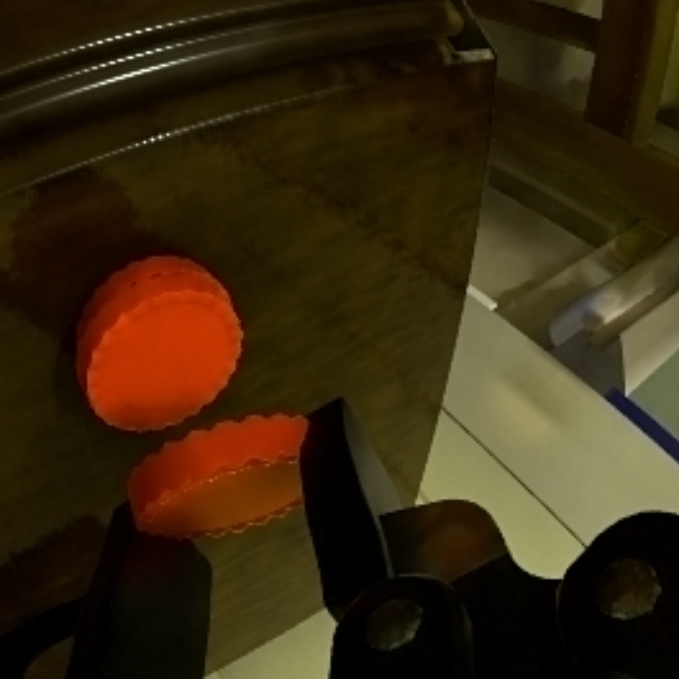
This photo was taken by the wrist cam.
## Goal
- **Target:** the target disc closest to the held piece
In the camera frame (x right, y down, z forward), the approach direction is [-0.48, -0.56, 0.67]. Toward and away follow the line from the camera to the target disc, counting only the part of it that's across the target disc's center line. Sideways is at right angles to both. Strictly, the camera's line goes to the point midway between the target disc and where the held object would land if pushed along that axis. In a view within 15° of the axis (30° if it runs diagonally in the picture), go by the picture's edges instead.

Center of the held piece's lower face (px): x=227, y=464
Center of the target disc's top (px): x=168, y=367
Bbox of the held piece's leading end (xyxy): [127, 412, 323, 504]
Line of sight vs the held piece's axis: 69°
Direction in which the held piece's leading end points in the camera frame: [-0.26, -0.81, 0.52]

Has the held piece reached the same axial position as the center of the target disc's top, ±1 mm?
No
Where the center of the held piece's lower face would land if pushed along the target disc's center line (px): x=160, y=372
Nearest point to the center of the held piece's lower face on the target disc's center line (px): x=236, y=458

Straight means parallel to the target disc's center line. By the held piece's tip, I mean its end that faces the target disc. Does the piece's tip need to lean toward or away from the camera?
It needs to lean away from the camera.

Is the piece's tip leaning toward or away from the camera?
It's leaning toward the camera.

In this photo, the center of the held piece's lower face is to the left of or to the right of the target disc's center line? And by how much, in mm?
Left, 1.7 mm

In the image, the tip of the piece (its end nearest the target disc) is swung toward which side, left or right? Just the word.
right

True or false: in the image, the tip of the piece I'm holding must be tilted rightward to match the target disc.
False
